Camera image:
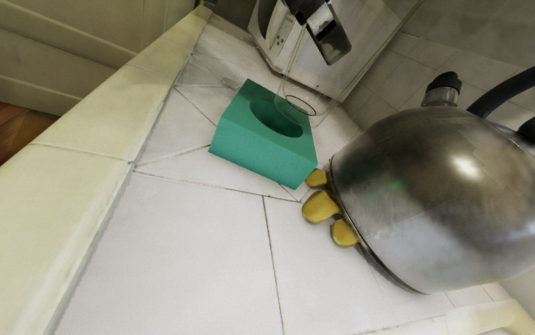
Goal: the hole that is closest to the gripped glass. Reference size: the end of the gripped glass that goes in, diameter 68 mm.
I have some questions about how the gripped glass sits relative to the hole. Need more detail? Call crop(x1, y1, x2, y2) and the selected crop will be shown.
crop(210, 0, 420, 210)
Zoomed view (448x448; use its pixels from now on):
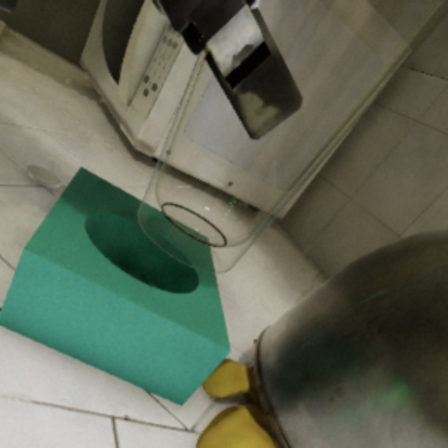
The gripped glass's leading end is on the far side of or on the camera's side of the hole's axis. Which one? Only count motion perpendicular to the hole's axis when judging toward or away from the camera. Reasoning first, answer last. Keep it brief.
Leading end at [183, 243], hole at [144, 251]
Gap along the axis ≈ 7.9 mm
Pushed straight in, it lands at [176, 254]
Its miss has a component of 14.2 px away from the camera
Scale that way ≈ 0.64 px/mm
Offset = 14.2 / 0.64 = 22.2 mm
So: Far side
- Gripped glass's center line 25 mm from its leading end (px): [206, 204]
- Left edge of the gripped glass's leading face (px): [138, 216]
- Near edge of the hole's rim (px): [127, 273]
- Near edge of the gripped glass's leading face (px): [174, 260]
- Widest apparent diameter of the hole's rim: 131 px
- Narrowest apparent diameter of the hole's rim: 50 px
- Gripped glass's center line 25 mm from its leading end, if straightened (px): [207, 205]
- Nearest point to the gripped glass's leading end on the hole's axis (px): [151, 238]
